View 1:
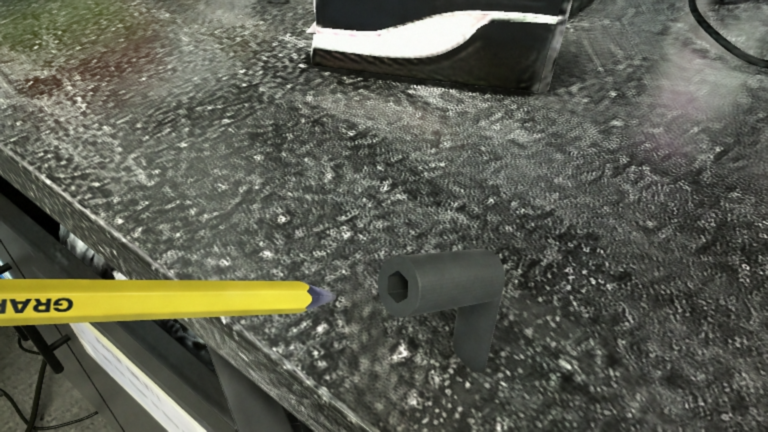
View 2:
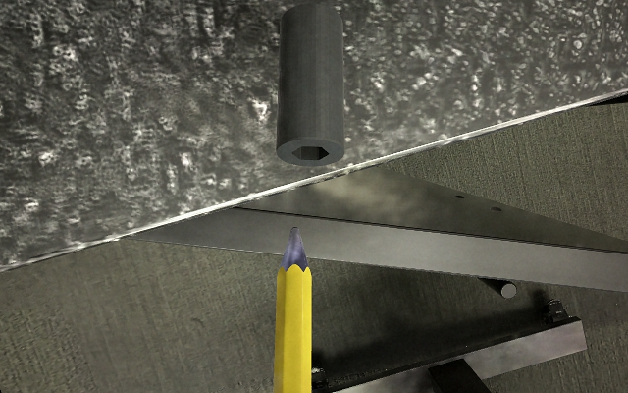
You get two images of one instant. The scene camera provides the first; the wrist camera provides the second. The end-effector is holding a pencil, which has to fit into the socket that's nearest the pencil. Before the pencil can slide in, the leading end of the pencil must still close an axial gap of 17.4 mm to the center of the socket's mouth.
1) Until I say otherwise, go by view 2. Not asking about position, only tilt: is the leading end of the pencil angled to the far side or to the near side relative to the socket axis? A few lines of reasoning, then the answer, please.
If it were straight, the pencil would be seen about 75° from end-on
It's seen about 68° from end-on
Its rear end leans 75 - 68 = 7° to the near side, so its leading end points to the far side
So: Far side
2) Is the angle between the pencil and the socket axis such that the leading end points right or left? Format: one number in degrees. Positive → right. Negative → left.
0
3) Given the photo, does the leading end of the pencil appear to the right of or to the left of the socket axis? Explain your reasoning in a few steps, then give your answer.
Leading end at (295, 227), socket at (310, 153)
Gap along the axis ≈ 17.4 mm
Pushed straight in, it lands at (296, 159)
Its miss has a component of 14.0 px left
Scale that way ≈ 4.15 px/mm
Offset = 14.0 / 4.15 = 3.4 mm
So: Left
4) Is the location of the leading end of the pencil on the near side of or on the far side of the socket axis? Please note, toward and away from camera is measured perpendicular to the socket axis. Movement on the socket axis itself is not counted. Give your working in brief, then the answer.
View 2: leading end at (295, 227), socket at (310, 153)
View 1: leading end at (334, 296), socket at (397, 287)
Let g be the gap along the axis, d the offset away from view 2's camera, and s the offset to the right in view 2
s ≈ -3.4 mm
In view 2 it looks 17.2 mm out along the axis: 0.91 g + 0.4 d + 0.01 s = 17.2
In view 1 it looks 0.2 mm across the axis (down is positive): 0.74 d + 0.67 s = 0.2
Solving: g = 17.5 mm, d = 3.3 mm
So: Far side
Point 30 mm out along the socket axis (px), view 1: (302, 300)
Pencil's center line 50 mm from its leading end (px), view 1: (132, 300)
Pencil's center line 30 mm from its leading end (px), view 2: (292, 363)
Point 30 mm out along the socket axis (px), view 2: (309, 280)
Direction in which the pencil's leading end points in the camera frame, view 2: [0.00, -0.90, 0.44]
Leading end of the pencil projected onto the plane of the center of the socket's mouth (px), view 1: (386, 289)
